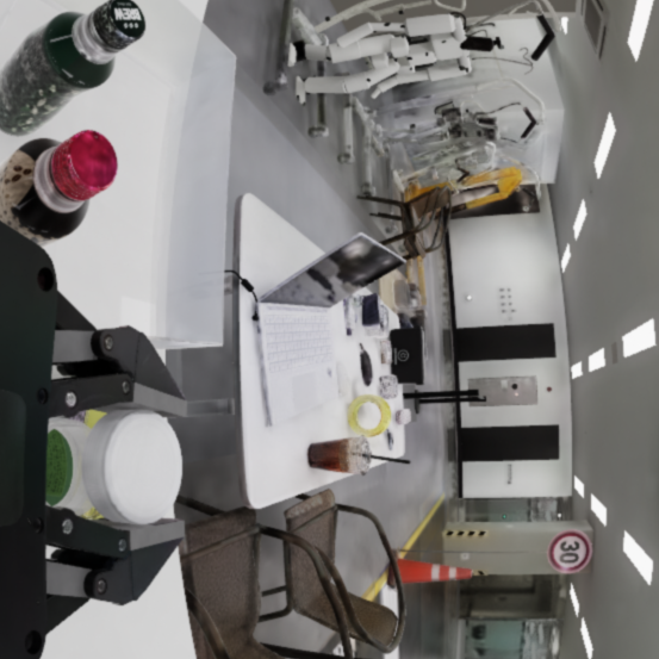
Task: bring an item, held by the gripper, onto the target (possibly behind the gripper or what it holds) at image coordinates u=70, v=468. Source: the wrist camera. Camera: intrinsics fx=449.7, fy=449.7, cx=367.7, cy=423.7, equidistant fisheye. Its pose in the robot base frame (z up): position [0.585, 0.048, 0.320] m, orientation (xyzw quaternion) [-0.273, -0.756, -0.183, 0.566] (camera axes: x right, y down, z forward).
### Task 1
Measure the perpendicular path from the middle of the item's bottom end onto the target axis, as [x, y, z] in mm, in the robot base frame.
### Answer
[8.9, -6.4, 0.0]
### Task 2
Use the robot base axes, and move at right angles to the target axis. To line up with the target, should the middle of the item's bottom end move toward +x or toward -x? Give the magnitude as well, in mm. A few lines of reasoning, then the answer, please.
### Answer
Move toward the bottom of the picture ≈ 1.7 mm, along [0.70, 0.71, 0.00]
Move further from the camera ≈ -10.8 mm, along [-0.71, 0.70, 0.00]
x: 1.7 × 0.7 + -10.8 × -0.71 = 8.9 mm
Final answer: 8.9 mm +x
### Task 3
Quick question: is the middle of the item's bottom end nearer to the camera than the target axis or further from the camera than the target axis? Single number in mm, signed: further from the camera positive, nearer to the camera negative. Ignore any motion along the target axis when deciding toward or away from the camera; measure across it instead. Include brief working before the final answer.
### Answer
Leading end at (124, 466), target at (70, 468)
Gap along the axis ≈ 18.2 mm
Pushed straight on, it lands at (93, 465)
Its miss has a component of 22.4 px further from the camera
Scale that way ≈ 2.08 px/mm
Offset = 22.4 / 2.08 = 10.8 mm
Final answer: 10.8
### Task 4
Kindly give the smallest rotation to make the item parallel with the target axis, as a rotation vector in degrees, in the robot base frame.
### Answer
[1, 0, 0]
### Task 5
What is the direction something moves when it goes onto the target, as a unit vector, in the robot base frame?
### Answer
[0.00, 0.00, -1.00]
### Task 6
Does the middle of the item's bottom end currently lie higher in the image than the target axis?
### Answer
Yes
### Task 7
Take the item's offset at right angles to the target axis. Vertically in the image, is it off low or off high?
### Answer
High
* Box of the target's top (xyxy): [30, 418, 106, 517]
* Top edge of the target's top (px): (73, 419)
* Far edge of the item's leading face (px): (161, 468)
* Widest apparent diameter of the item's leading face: 113 px
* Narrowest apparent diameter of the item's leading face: 80 px
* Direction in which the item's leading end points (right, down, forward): [-0.96, 0.03, 0.28]
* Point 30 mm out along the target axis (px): (123, 471)
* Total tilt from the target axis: 1°
